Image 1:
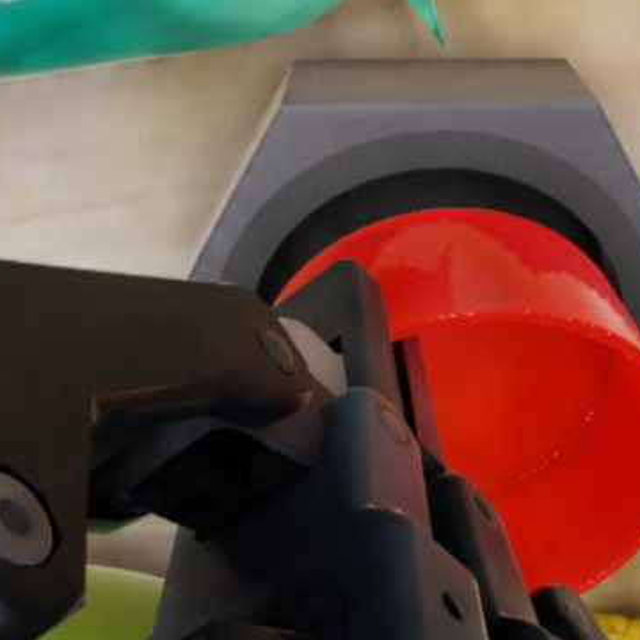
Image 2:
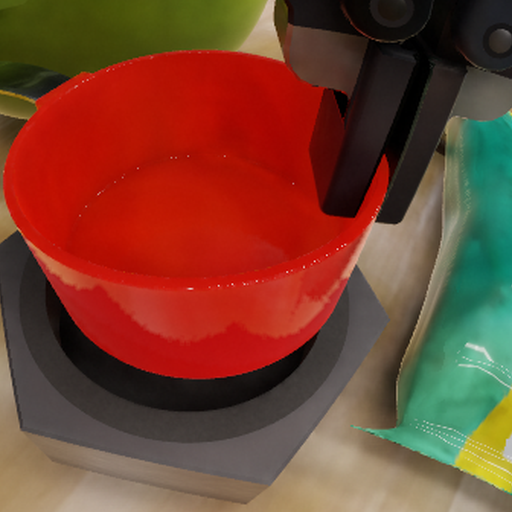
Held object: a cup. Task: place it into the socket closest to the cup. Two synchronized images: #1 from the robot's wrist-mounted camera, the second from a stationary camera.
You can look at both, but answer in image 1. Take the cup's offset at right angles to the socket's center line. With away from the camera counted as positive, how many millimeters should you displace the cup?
3.5 mm
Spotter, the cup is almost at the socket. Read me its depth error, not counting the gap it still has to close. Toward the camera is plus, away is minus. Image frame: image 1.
+3.5 mm
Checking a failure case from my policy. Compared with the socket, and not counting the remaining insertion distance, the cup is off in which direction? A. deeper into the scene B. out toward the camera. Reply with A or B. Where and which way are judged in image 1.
B
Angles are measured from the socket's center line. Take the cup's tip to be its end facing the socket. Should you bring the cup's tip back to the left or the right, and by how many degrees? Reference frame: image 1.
The right, 4°
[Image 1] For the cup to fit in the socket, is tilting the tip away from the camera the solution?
Yes
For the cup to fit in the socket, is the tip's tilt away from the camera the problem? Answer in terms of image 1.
No
